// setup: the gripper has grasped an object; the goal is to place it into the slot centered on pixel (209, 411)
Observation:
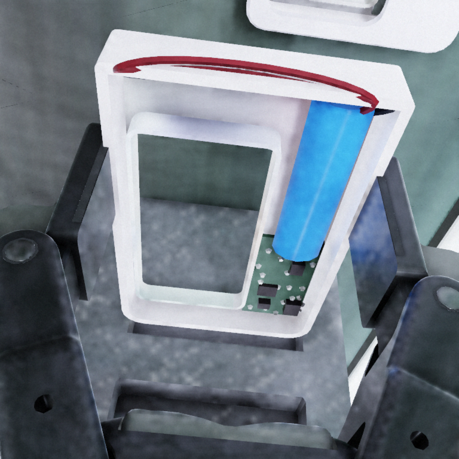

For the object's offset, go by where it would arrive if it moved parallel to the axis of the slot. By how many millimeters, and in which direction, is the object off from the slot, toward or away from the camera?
24.1 mm away from the camera

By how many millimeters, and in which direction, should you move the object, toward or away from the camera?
24.1 mm toward the camera

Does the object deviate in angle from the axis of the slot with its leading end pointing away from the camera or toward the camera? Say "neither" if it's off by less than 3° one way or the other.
neither

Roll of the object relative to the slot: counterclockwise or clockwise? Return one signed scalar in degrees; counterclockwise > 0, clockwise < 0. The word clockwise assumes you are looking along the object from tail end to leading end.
1

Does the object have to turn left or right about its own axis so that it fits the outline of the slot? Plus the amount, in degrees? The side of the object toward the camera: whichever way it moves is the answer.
1° left

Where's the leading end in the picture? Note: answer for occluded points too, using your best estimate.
(216, 317)

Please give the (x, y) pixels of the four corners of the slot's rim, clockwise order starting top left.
(116, 377), (305, 397), (307, 446), (105, 426)

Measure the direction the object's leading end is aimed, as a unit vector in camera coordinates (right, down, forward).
[-0.11, 0.68, 0.73]

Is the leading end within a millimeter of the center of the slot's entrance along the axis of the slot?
No

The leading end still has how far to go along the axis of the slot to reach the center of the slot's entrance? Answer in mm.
21.8 mm

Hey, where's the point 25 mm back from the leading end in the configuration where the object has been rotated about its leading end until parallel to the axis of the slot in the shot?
(222, 273)

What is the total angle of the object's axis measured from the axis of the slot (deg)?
1
